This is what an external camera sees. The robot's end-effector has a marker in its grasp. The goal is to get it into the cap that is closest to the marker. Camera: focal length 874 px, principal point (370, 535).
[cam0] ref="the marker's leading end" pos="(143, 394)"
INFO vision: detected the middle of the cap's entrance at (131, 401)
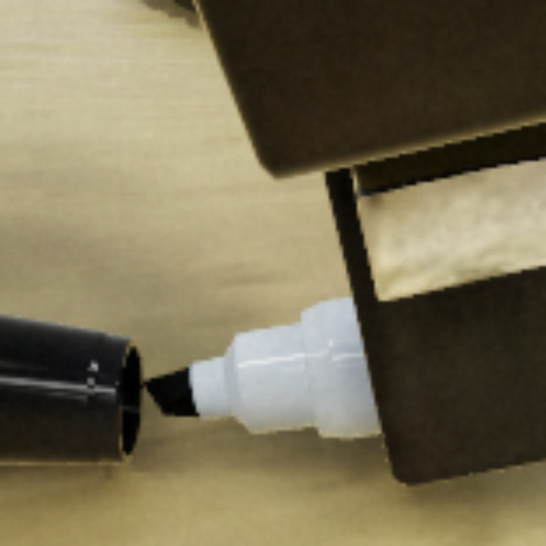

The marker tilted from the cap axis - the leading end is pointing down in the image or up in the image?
Down
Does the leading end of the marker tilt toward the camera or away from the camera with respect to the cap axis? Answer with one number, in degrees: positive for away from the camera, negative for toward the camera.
5
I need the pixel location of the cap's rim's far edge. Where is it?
(141, 402)
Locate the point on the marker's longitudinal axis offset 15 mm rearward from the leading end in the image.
(264, 376)
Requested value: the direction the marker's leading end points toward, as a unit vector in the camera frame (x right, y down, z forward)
[-0.99, 0.14, 0.03]
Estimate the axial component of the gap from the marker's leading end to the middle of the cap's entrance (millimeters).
1.0 mm
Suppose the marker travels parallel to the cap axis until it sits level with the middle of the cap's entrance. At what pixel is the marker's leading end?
(135, 393)
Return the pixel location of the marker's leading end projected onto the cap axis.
(139, 402)
